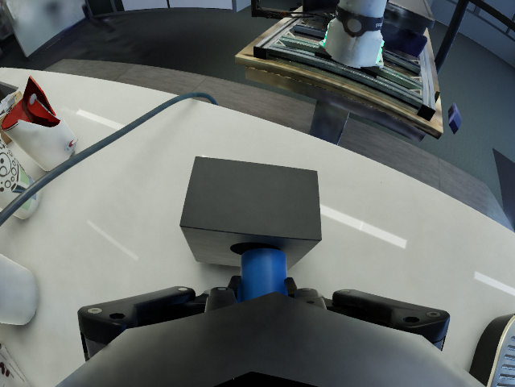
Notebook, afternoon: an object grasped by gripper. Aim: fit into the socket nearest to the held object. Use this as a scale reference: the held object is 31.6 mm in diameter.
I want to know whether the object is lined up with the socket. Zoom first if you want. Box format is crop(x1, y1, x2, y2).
crop(200, 210, 310, 320)
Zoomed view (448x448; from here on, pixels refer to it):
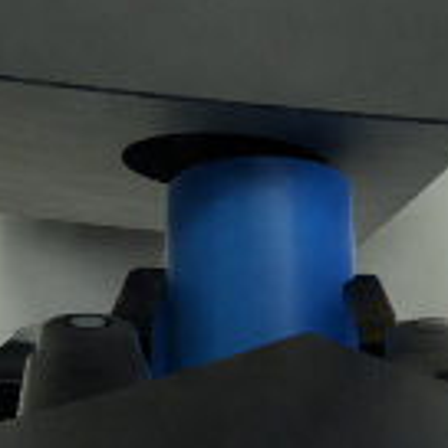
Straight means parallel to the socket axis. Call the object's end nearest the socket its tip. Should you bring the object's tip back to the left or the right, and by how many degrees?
The right, 3°
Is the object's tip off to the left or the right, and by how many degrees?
The left, 3°
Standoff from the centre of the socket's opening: 4.5 mm
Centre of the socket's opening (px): [224, 165]
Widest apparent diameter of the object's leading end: 183 px
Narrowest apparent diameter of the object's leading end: 66 px
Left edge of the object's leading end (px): [166, 188]
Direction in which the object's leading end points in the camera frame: [0.00, -0.81, 0.59]
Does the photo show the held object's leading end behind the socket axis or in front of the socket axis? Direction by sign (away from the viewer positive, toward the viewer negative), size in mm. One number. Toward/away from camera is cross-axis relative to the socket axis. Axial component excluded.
-2.0
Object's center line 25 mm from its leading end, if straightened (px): [250, 332]
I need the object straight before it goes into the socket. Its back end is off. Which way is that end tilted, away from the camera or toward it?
Toward the camera.
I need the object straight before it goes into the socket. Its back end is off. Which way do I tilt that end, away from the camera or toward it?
Away from the camera.
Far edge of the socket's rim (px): [224, 192]
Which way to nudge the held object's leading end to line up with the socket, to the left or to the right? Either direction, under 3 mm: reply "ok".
Left
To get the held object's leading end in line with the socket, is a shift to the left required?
Yes
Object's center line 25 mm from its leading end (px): [260, 330]
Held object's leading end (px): [258, 189]
